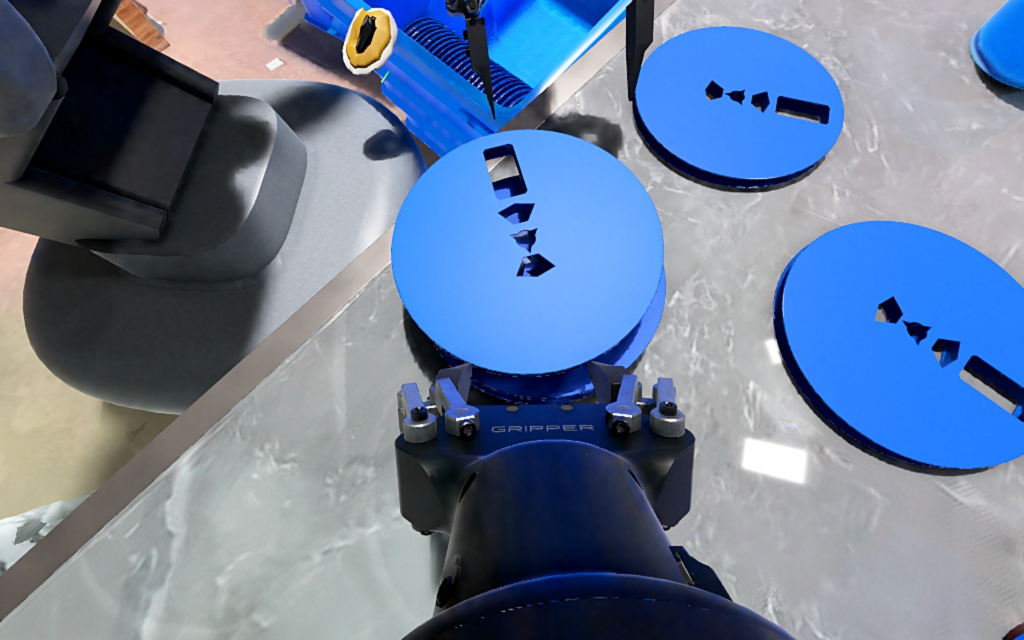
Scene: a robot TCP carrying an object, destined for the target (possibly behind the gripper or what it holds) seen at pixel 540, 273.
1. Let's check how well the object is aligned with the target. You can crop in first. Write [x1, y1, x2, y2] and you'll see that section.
[290, 0, 840, 550]
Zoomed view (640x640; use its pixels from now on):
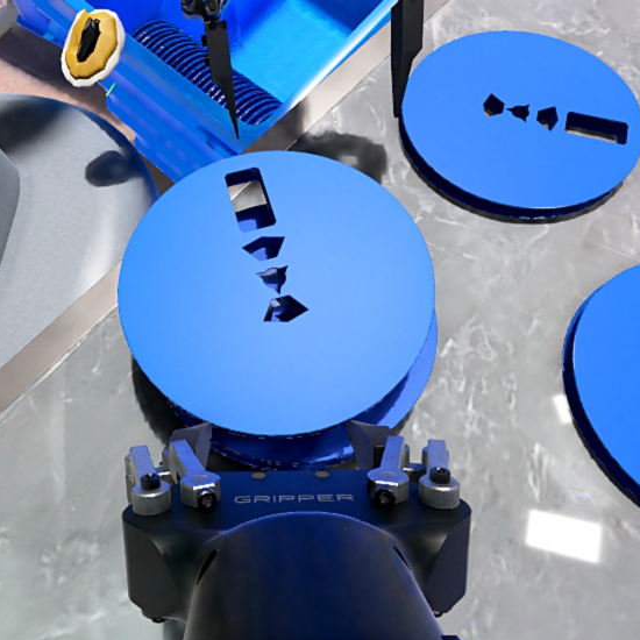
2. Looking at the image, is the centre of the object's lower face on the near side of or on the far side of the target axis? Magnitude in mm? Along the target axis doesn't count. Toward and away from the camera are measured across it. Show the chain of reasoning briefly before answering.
Lower end at (274, 287), target at (291, 318)
Gap along the axis ≈ 19.8 mm
Pushed straight on, it lands at (274, 303)
Its miss has a component of 14.5 px to the far side
Scale that way ≈ 1.44 px/mm
Offset = 14.5 / 1.44 = 10.1 mm
Answer: 10.1 mm to the far side
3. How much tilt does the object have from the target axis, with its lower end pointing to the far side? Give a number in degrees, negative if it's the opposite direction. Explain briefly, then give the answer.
If it were straight, the object would be seen about 30° from end-on
It's seen about 28° from end-on
Its back end leans 30 - 28 = 2° to the near side, so its lower end points to the far side
Answer: 2
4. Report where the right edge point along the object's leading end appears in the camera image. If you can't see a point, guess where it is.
(428, 292)
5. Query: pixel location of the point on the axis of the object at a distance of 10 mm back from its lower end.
(274, 279)
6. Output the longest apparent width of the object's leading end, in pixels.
304
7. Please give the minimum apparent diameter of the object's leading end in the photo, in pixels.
273
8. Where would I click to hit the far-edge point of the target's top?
(295, 200)
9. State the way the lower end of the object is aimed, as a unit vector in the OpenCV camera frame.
[0.04, 0.29, 0.95]
